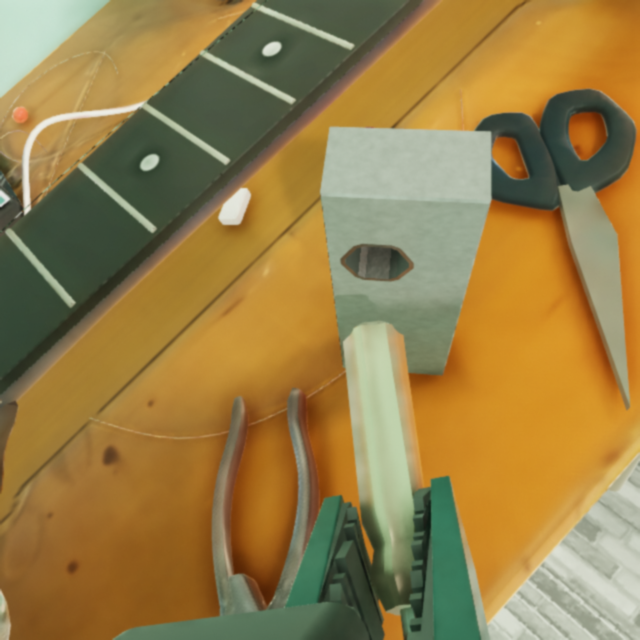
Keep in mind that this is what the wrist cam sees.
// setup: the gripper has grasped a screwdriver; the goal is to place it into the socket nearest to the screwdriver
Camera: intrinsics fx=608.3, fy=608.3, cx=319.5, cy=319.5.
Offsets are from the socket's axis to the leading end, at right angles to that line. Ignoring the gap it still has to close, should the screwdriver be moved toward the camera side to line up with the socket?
Yes

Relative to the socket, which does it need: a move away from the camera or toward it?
toward

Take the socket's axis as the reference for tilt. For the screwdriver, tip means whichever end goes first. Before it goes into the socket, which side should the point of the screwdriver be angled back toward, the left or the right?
It should be angled back toward the right.

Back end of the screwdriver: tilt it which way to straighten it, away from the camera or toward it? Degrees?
Away from the camera, 12°

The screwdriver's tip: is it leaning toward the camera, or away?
away
